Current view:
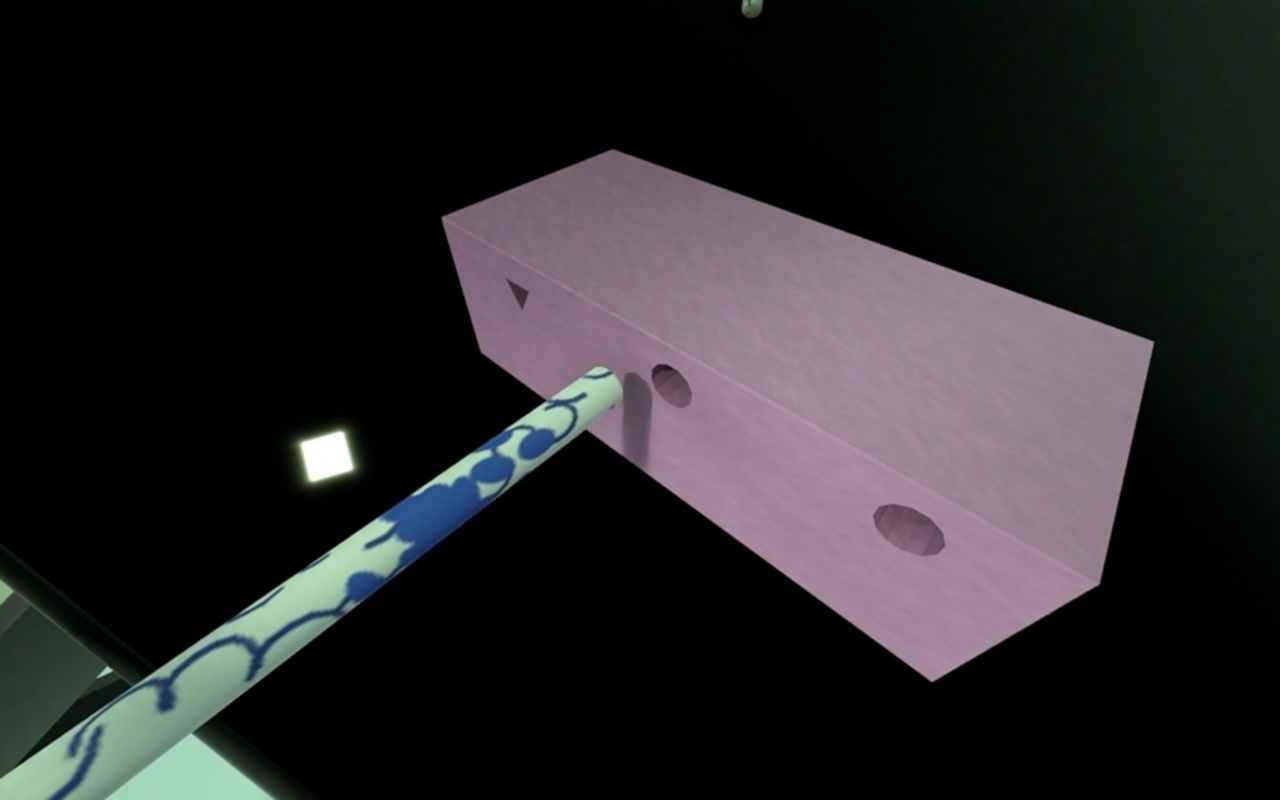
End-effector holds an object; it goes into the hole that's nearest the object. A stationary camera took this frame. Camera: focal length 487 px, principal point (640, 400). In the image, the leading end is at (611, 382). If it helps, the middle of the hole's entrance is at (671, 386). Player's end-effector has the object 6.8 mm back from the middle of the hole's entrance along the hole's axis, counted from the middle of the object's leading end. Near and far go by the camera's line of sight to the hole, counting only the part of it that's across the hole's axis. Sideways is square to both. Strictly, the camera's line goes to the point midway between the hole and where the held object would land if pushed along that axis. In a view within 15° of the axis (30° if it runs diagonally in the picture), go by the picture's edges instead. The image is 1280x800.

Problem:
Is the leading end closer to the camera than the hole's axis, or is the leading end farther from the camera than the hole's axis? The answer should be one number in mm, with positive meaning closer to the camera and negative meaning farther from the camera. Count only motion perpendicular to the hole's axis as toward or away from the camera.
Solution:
-3.3
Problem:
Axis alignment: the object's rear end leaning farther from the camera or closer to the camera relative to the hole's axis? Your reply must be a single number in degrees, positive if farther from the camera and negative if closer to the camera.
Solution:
+1
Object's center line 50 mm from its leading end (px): (306, 605)
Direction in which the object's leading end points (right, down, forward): [0.68, -0.53, 0.51]
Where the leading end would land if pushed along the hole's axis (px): (638, 362)
